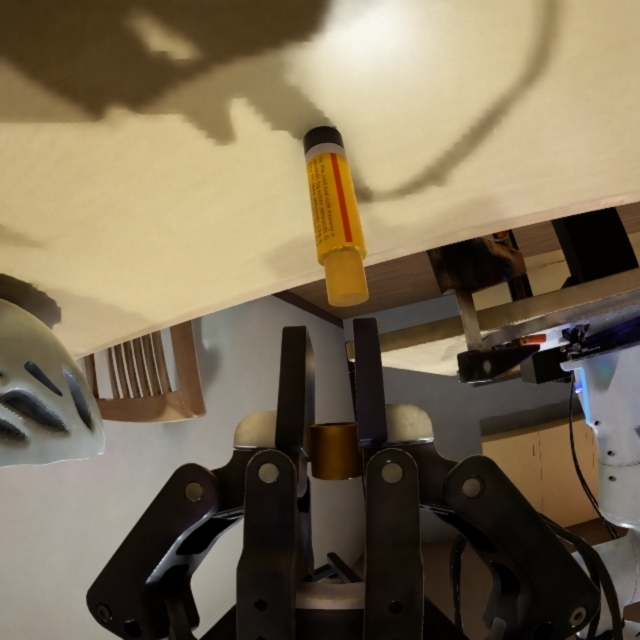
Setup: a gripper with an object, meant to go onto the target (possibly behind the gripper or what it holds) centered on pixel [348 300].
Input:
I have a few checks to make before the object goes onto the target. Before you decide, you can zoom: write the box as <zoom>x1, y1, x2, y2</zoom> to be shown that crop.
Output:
<zoom>230, 250, 490, 510</zoom>
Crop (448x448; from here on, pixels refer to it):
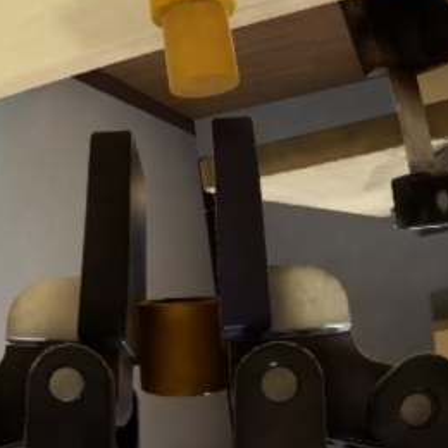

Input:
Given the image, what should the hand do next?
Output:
Tilt the object's tail end 4 deg right, pivoting on its leading end. Move the object 8 mm right and 8 mm toward the camera. Then guide it straight on.
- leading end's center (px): (182, 300)
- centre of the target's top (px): (204, 86)
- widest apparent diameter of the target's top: 70 px
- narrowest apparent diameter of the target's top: 21 px
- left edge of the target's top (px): (169, 91)
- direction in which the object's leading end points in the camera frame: [-0.04, -0.97, 0.26]
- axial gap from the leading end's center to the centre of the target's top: 34 mm
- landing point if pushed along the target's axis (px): (158, 106)
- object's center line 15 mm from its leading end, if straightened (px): (192, 384)
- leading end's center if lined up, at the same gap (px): (233, 296)
